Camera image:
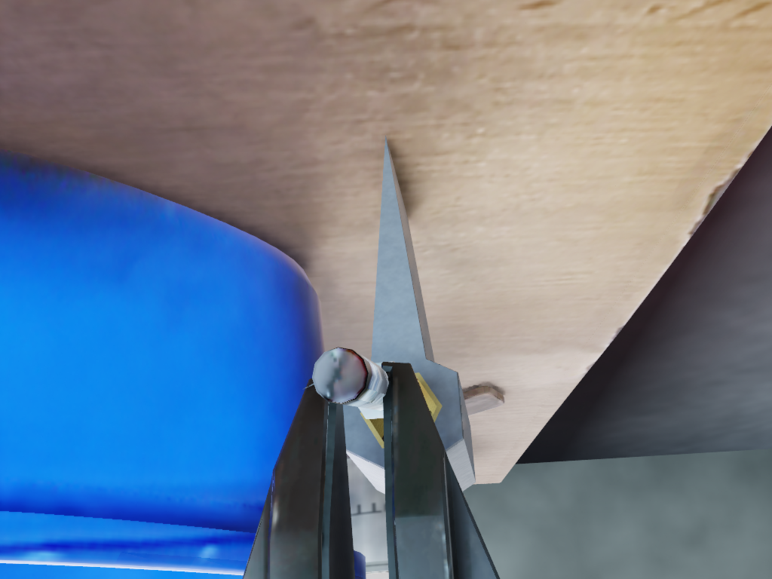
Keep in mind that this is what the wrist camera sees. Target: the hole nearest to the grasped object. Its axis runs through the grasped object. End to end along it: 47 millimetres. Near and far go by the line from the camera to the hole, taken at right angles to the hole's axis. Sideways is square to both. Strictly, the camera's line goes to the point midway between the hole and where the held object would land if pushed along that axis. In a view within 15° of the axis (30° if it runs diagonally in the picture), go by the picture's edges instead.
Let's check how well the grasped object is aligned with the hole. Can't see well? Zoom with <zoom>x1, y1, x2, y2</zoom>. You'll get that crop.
<zoom>240, 240, 550, 550</zoom>
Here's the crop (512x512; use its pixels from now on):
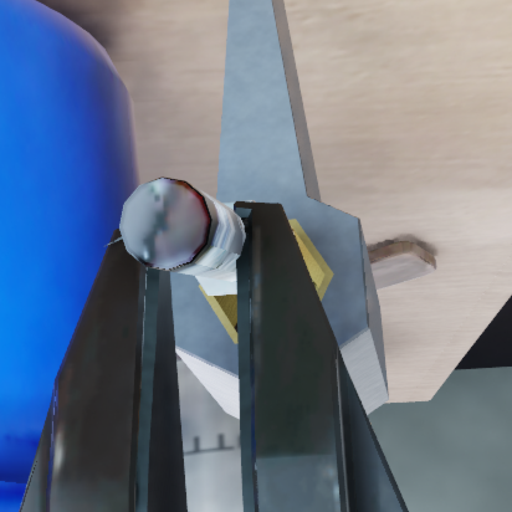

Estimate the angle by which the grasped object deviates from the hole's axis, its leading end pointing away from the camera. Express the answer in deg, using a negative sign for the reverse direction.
15

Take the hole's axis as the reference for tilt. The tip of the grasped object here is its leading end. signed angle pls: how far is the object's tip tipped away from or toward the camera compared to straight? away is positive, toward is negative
+15°

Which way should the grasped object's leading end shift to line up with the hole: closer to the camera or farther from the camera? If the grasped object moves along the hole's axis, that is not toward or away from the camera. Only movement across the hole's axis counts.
Farther

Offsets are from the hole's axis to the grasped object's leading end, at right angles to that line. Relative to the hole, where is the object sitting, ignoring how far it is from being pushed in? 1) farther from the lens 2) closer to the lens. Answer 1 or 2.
2

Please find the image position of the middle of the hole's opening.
(265, 280)

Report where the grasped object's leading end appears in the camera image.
(234, 249)

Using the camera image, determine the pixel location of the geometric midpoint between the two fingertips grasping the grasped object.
(211, 212)

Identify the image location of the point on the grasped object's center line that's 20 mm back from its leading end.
(210, 240)

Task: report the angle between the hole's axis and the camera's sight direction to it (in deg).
19

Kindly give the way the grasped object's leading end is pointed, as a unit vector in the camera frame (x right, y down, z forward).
[0.11, 0.17, 0.98]

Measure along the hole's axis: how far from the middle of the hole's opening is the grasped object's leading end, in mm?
21.6 mm

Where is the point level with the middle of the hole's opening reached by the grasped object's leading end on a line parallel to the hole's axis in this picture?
(261, 301)

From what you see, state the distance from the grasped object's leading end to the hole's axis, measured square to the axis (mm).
2.9

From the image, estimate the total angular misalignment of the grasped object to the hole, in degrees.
16
